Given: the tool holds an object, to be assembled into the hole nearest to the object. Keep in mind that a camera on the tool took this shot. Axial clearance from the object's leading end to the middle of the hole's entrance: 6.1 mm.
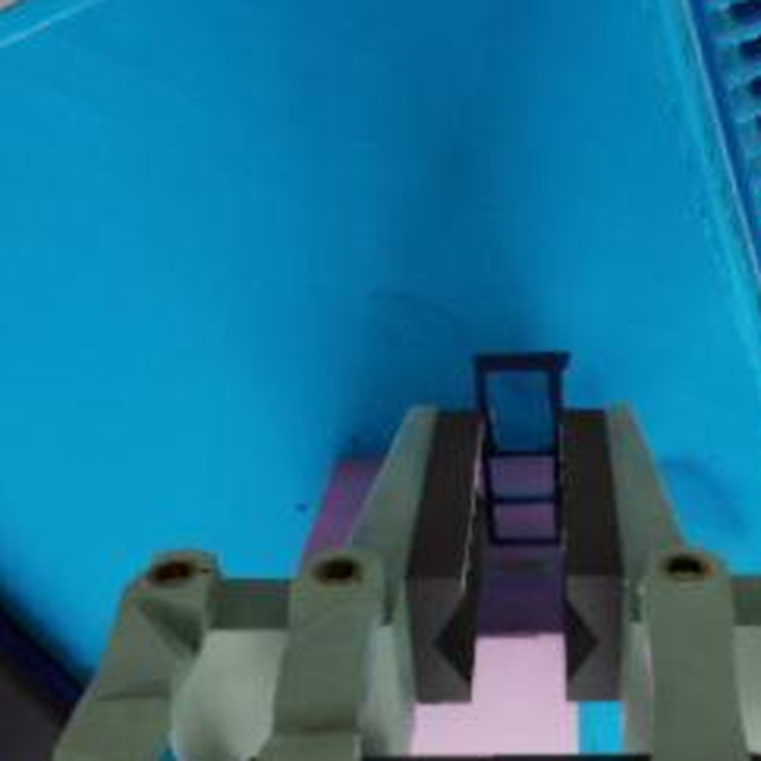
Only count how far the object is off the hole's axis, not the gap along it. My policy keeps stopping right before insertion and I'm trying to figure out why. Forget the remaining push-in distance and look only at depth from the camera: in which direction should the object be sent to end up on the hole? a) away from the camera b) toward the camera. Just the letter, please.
a
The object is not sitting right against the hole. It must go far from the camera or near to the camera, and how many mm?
Far from the camera, by 2.4 mm.
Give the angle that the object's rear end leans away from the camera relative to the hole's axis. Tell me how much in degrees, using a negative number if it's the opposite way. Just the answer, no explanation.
-4
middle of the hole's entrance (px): (500, 566)
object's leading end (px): (526, 544)
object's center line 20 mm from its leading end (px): (520, 449)
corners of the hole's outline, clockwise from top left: (455, 561), (546, 558), (546, 571), (454, 575)
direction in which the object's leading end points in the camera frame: [0.04, 0.80, 0.59]
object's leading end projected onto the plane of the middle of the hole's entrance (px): (528, 572)
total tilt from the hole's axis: 4°
